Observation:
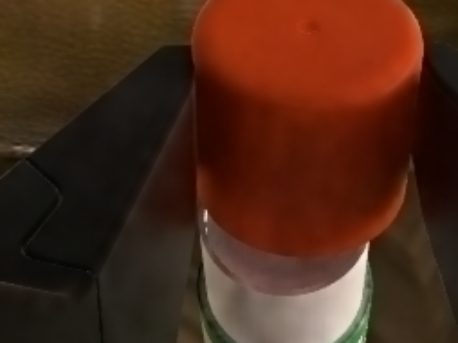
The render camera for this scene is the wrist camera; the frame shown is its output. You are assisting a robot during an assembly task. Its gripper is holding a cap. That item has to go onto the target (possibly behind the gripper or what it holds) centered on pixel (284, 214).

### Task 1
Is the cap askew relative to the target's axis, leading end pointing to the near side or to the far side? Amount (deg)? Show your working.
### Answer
Leading end at (300, 175)
20 mm back along its center line: (306, 48)
If it were straight, that would be at (303, 75)
The difference has a component of 29.5 px to the far side
At about 7.13 px/mm, that's 29.5 / 7.13 = 4.1 mm
Its top leans asin(4.1 / 20) = 12° that way, so its leading end points to the near side
Final answer: Near side, 12 degrees
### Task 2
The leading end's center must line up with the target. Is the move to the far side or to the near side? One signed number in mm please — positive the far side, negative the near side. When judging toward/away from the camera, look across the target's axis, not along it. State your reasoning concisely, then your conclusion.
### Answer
Leading end at (300, 175), target at (284, 214)
Gap along the axis ≈ 10.3 mm
Pushed straight on, it lands at (299, 217)
Its miss has a component of 2.7 px to the near side
Scale that way ≈ 6.75 px/mm
Offset = 2.7 / 6.75 = 0.4 mm
Final answer: 0.4
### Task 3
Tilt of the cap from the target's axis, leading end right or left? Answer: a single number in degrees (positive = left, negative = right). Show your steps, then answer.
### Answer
Leading end at (300, 175)
20 mm back along its center line: (306, 48)
If it were straight, that would be at (303, 75)
The difference has a component of 3.5 px right
At about 9.13 px/mm, that's 3.5 / 9.13 = 0.4 mm
Its top leans asin(0.4 / 20) = 1° that way, so its leading end points left
Final answer: 1
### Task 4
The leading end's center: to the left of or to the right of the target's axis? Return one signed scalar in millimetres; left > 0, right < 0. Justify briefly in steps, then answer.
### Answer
Leading end at (300, 175), target at (284, 214)
Gap along the axis ≈ 10.3 mm
Pushed straight on, it lands at (299, 217)
Its miss has a component of 14.7 px right
Scale that way ≈ 7.58 px/mm
Offset = 14.7 / 7.58 = 1.9 mm
Final answer: -1.9
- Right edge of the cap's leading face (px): (405, 178)
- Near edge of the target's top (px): (283, 297)
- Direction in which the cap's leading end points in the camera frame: [-0.01, 0.81, 0.59]
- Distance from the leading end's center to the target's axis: 2.0 mm
